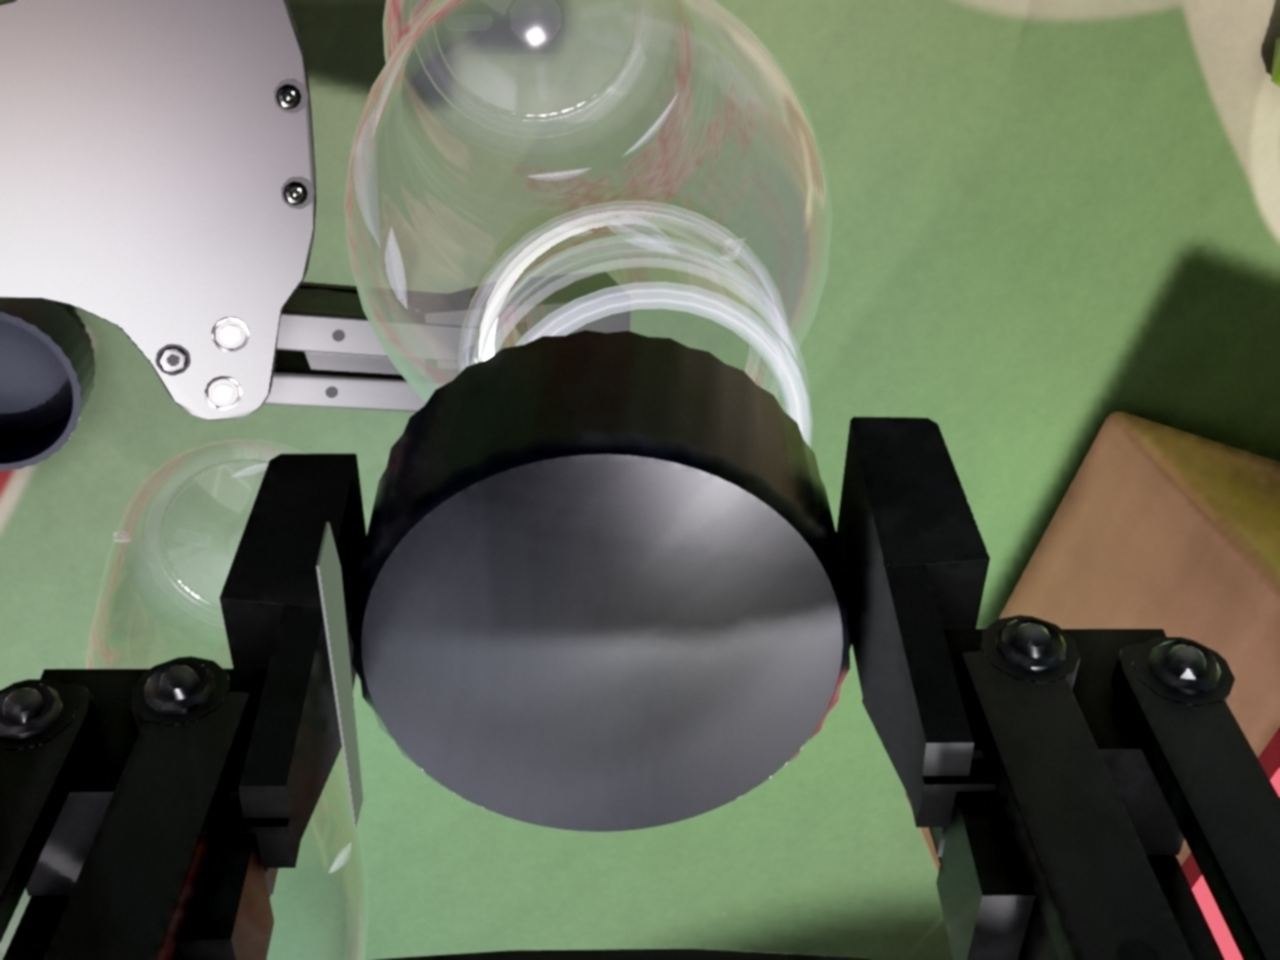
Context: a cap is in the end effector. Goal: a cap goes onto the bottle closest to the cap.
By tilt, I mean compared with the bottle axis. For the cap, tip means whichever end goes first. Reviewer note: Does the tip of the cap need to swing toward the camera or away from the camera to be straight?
The tip needs to swing 2.6° away from the camera.
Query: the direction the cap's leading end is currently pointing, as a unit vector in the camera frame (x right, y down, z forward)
[-0.03, -0.53, 0.84]
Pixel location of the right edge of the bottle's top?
[813, 406]
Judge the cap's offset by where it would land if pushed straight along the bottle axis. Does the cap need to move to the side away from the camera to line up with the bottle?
Yes
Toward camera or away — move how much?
1.4 mm away from the camera.
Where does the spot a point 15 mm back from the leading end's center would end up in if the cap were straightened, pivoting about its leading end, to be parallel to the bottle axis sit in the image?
[621, 626]
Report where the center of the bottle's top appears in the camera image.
[649, 446]
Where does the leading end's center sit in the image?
[602, 532]
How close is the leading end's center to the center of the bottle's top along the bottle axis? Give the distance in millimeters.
16.2 mm
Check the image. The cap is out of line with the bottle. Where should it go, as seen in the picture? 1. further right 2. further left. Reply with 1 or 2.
1
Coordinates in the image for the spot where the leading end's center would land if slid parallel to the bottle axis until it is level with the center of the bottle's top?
[585, 449]
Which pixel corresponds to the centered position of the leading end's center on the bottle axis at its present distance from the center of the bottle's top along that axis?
[672, 528]
